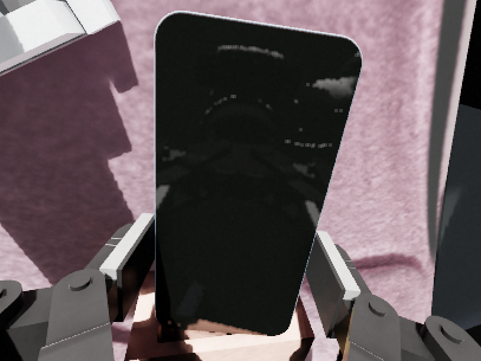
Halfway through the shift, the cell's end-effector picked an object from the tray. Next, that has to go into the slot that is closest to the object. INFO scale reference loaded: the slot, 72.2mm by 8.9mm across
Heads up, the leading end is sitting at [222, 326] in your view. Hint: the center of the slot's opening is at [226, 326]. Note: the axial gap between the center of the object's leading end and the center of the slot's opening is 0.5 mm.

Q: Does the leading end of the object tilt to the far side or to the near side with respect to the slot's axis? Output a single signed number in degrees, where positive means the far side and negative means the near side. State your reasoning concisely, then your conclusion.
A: If it were straight, the object would be seen about 28° from end-on
It's seen about 35° from end-on
Its tail end leans 35 - 28 = 7° to the far side, so its leading end points to the near side
Answer: -7

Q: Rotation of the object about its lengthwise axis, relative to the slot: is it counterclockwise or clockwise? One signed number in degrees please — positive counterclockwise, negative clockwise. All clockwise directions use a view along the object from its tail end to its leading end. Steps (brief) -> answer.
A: Across its leading end, its midline runs from [165, 321] to [277, 330]
Matched to the slot, that would run from [163, 331] to [275, 321]
So it's rolled about 10° clockwise
Answer: -10

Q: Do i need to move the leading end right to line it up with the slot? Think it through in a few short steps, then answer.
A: Leading end at [222, 326], slot at [226, 326]
Gap along the axis ≈ 0.5 mm
Pushed straight in, it lands at [222, 326]
Its miss has a component of 4.3 px left
Scale that way ≈ 1.81 px/mm
Offset = 4.3 / 1.81 = 2.4 mm
Answer: yes

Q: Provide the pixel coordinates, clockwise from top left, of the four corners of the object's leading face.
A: [167, 314], [276, 323], [278, 338], [163, 329]

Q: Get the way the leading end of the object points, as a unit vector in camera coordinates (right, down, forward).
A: [-0.14, 0.93, 0.35]

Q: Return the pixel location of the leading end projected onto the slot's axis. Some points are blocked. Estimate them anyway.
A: [226, 325]

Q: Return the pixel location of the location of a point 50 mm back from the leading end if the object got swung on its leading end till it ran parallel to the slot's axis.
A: [231, 264]
